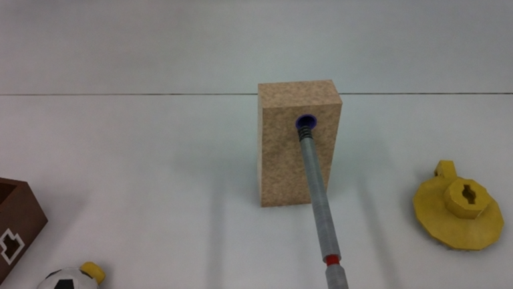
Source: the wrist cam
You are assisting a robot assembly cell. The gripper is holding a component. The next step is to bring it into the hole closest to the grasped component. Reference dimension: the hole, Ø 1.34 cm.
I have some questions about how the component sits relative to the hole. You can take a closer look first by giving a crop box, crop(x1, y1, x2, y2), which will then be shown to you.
crop(230, 80, 330, 180)
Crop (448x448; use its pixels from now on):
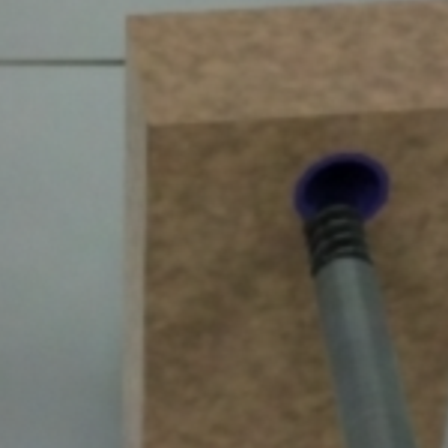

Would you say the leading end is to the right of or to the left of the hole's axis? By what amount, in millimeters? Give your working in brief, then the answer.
Leading end at (330, 214), hole at (341, 192)
Gap along the axis ≈ 4.7 mm
Pushed straight in, it lands at (325, 197)
Its miss has a component of 17.1 px left
Scale that way ≈ 5.94 px/mm
Offset = 17.1 / 5.94 = 2.9 mm
=> Left, 2.9 mm

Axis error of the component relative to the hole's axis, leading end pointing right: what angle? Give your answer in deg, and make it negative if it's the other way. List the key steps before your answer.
Leading end at (330, 214)
50 mm back along its center line: (377, 431)
If it were straight, that would be at (398, 428)
The difference has a component of 20.8 px left
At about 6.87 px/mm, that's 20.8 / 6.87 = 3.0 mm
Its tail end leans asin(3.0 / 50) = 3° that way, so its leading end points right
=> 3
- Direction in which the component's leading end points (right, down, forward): [-0.05, -0.66, 0.75]
